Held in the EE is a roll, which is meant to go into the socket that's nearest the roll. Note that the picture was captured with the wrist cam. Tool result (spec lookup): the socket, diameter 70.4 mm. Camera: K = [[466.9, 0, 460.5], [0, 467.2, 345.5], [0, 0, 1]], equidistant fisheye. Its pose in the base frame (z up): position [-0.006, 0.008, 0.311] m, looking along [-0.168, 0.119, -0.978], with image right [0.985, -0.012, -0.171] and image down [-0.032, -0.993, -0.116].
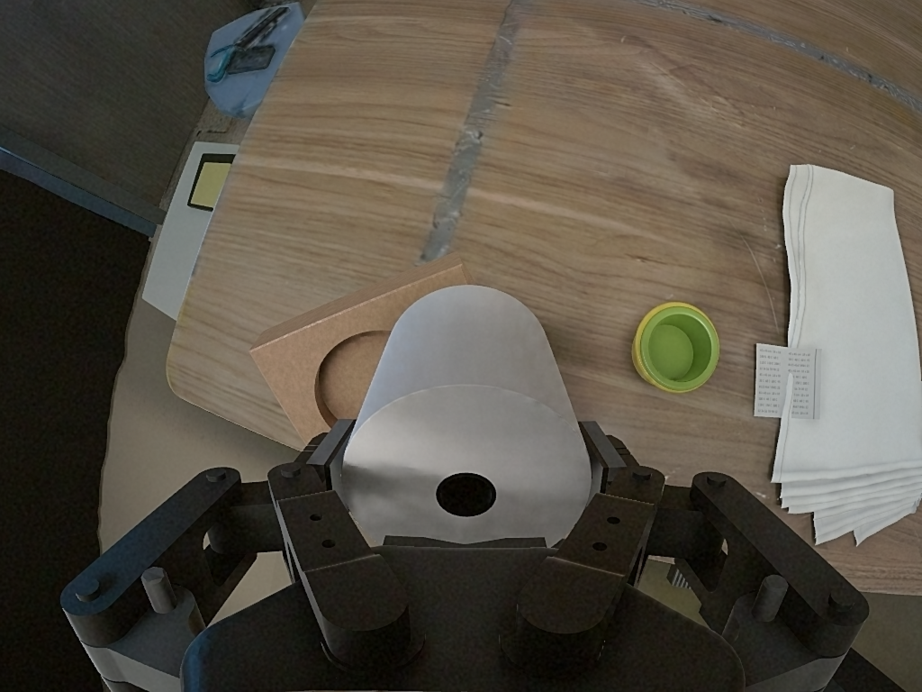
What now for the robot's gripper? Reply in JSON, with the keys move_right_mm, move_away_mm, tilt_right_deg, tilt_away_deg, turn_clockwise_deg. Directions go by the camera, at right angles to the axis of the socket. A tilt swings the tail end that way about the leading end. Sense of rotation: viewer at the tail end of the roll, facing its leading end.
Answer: {"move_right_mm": -39.4, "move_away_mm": 29.4, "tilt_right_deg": 7, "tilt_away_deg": 0, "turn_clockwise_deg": 0}
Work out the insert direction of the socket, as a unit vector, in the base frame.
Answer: [-0.24, 0.52, -0.82]
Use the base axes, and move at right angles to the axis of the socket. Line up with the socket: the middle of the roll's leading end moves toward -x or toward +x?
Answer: -x
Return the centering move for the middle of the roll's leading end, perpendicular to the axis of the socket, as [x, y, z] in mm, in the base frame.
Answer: [-40.9, -26.9, -5.1]
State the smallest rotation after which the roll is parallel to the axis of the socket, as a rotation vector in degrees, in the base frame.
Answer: [1, 6, 3]
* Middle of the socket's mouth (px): [383, 395]
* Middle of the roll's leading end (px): [468, 364]
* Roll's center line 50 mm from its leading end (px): [467, 432]
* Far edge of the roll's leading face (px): [467, 432]
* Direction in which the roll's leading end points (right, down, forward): [0.02, -0.41, 0.91]
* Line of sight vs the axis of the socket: 30.3°
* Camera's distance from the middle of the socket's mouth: 23.6 cm
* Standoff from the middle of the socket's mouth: 28.2 mm
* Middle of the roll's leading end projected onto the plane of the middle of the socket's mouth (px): [461, 337]
